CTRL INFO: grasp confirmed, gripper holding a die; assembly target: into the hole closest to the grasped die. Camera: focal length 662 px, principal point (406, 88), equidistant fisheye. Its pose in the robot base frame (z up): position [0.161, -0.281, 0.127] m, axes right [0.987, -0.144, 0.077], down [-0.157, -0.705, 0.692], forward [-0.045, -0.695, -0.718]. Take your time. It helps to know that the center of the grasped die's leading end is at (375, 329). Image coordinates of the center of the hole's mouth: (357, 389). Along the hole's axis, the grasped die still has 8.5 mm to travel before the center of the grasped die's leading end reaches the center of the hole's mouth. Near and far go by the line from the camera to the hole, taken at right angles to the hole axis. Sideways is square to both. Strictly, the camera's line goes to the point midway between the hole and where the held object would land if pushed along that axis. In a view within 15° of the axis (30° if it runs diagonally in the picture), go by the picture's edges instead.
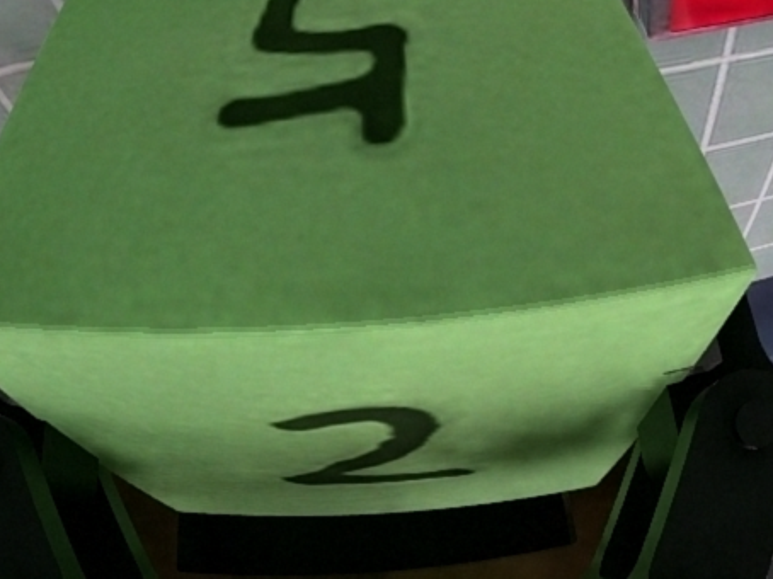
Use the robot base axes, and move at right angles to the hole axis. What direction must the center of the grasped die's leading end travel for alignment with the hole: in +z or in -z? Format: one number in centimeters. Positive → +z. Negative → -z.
+0.87
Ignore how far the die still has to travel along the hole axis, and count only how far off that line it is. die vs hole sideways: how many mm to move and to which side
8.6 mm, left
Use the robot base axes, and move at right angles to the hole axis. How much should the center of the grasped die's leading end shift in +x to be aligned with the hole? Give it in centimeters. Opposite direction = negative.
-0.57
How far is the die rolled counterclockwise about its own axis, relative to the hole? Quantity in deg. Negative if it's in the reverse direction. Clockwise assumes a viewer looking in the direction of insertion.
-0.8
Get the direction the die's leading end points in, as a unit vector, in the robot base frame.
[-0.09, -1.00, 0.03]
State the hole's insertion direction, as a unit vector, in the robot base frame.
[0.00, -1.00, 0.00]
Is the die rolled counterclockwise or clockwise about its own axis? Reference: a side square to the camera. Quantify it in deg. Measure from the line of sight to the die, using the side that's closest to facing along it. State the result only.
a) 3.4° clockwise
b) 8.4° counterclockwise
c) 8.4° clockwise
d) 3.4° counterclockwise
c
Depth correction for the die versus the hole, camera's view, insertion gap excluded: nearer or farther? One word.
nearer
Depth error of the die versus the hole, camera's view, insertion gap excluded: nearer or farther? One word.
farther
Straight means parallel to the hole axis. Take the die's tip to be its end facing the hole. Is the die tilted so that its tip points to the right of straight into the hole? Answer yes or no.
no
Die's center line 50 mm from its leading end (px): (340, 155)
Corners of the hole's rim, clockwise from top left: (200, 254), (512, 212), (578, 546), (176, 571)
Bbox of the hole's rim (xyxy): [176, 212, 578, 571]
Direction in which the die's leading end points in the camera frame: [0.05, 0.73, 0.68]
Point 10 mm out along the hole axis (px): (345, 371)
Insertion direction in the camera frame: [0.14, 0.70, 0.69]
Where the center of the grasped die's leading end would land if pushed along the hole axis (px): (383, 346)
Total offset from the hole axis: 1.03 cm
